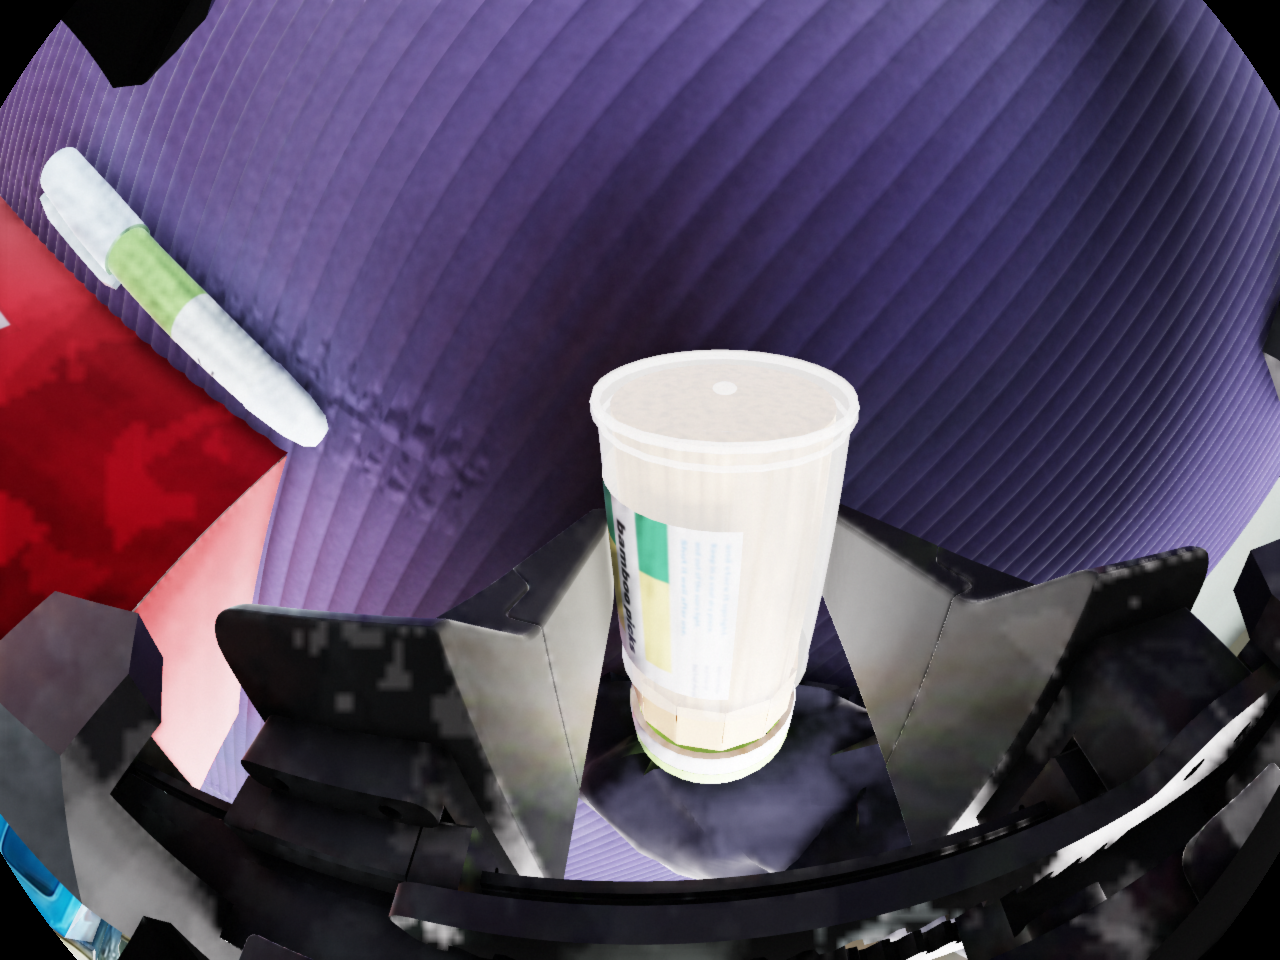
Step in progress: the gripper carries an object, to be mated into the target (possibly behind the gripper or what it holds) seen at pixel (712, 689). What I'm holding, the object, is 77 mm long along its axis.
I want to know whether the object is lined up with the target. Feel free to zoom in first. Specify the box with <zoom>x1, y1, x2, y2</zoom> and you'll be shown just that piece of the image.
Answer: <zoom>380, 310, 1030, 960</zoom>
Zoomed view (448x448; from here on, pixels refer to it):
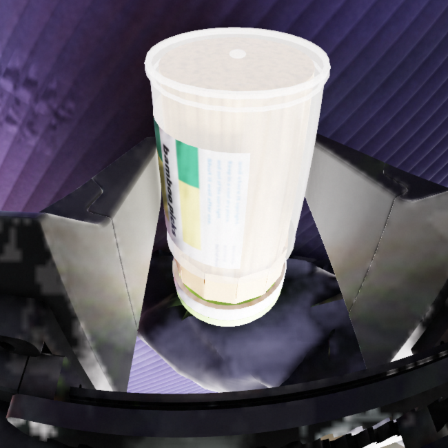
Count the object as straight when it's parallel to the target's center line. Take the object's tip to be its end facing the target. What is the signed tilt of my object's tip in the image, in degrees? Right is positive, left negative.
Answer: -2°
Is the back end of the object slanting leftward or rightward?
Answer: It slants rightward.
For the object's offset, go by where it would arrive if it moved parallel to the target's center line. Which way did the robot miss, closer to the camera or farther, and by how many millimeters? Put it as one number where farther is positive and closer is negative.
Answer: -5.3 mm
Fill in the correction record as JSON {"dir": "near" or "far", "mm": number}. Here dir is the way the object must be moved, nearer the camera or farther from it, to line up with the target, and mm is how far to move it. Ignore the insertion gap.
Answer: {"dir": "far", "mm": 5.3}
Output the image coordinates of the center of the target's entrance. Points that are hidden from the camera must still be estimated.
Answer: (229, 261)
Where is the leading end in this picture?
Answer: (229, 257)
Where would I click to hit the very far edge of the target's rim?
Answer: (229, 223)
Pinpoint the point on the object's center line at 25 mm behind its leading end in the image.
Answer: (232, 210)
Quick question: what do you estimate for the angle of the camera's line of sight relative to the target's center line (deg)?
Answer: 36
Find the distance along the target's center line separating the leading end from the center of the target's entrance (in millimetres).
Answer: 9.4
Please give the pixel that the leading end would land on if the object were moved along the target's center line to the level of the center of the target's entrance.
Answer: (229, 272)
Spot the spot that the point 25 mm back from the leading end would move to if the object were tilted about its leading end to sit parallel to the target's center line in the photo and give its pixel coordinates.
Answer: (230, 210)
